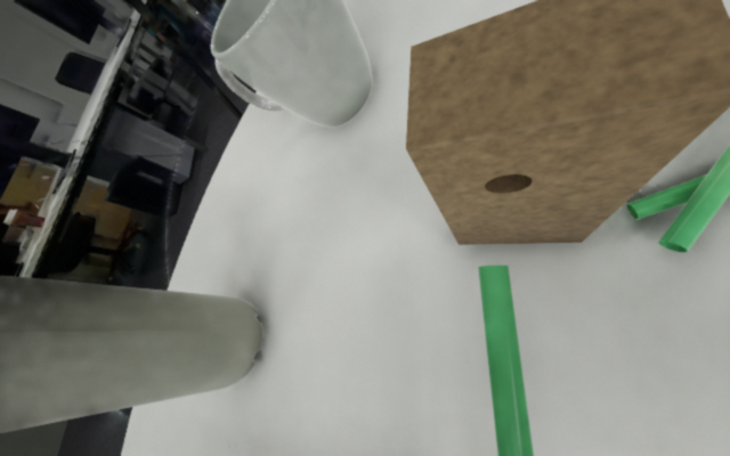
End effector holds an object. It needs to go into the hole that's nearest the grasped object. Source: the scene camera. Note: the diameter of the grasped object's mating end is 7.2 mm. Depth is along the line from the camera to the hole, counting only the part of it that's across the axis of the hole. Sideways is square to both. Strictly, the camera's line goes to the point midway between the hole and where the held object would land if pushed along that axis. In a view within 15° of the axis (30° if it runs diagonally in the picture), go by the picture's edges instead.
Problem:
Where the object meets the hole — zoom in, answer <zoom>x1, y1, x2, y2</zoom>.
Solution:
<zoom>370, 100, 660, 390</zoom>
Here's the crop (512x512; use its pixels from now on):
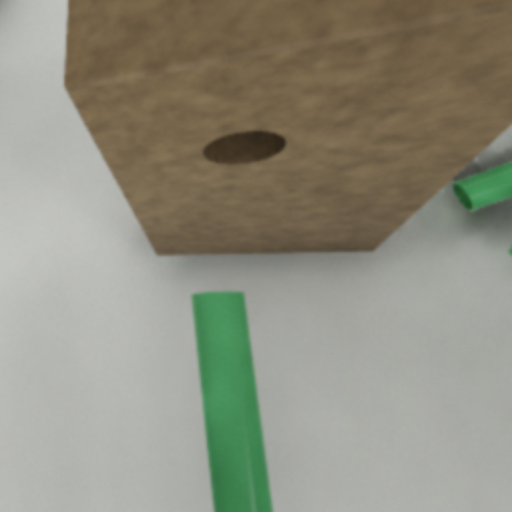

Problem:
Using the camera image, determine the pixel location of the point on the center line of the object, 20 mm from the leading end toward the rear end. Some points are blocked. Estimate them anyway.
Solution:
[234, 439]

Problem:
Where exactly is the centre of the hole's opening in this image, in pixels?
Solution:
[243, 149]

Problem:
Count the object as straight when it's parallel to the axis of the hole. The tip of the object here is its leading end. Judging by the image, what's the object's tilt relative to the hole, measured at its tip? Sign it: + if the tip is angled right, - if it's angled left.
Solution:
-4°

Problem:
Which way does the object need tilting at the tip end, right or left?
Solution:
Right

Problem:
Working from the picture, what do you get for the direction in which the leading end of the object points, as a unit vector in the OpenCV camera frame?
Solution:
[0.00, -0.97, 0.25]

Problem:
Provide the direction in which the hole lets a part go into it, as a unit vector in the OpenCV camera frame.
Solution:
[0.09, -0.95, 0.28]

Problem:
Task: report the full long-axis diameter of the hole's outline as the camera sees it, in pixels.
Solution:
84 px

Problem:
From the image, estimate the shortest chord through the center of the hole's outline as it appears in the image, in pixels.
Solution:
32 px

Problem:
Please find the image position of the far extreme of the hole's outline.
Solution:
[242, 163]

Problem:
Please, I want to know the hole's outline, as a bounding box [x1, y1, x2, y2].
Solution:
[202, 131, 286, 164]

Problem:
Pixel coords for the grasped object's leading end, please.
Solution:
[216, 294]

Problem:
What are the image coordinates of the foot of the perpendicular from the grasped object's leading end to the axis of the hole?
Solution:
[253, 292]

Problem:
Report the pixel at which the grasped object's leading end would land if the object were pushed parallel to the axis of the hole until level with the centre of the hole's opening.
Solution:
[210, 158]

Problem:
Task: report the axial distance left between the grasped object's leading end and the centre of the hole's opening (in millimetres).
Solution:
22 mm

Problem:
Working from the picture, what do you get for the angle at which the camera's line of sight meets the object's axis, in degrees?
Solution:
84°

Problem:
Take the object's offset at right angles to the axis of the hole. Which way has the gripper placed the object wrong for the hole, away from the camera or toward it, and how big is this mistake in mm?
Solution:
Away from the camera, 2 mm.

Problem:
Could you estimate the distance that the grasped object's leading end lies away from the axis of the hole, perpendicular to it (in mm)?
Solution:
5 mm

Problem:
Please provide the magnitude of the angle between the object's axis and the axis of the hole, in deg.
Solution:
5°
